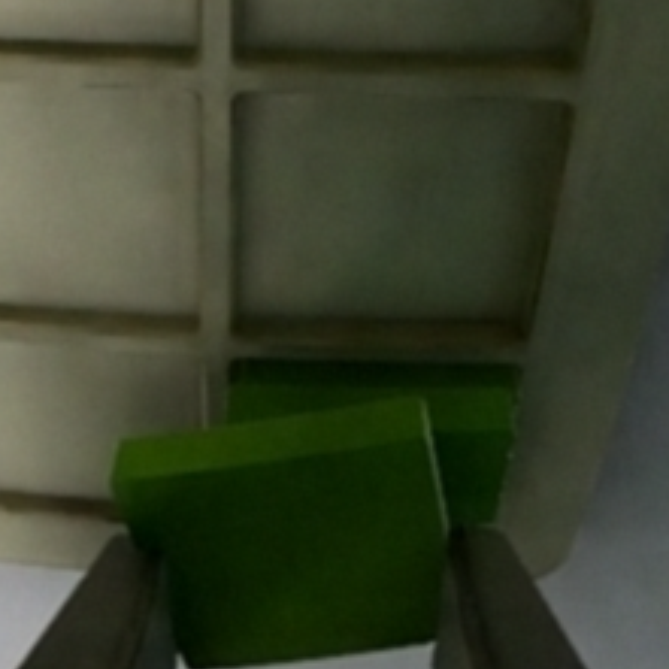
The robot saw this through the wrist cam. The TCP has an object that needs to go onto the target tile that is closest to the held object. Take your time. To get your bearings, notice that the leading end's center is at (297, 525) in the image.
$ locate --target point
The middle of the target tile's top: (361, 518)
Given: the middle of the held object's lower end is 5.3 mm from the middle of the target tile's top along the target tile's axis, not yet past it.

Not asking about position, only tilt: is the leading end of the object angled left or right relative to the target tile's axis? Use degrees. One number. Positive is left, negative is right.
1.2
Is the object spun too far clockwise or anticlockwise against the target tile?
anticlockwise
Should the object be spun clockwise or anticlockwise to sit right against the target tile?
clockwise
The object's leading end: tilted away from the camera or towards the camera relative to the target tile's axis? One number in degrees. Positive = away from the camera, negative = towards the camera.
8.6
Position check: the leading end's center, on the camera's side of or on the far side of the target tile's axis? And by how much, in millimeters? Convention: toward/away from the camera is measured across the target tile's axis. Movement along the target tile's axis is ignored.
Camera's side, 5.9 mm
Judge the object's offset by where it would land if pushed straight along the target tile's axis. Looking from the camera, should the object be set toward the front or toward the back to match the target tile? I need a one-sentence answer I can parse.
It should be set toward the back.
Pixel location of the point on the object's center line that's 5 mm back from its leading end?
(297, 566)
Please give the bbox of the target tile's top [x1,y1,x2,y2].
[221, 425, 518, 591]
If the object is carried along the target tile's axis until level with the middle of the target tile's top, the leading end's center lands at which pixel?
(299, 479)
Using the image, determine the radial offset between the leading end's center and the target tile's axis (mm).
8.2 mm
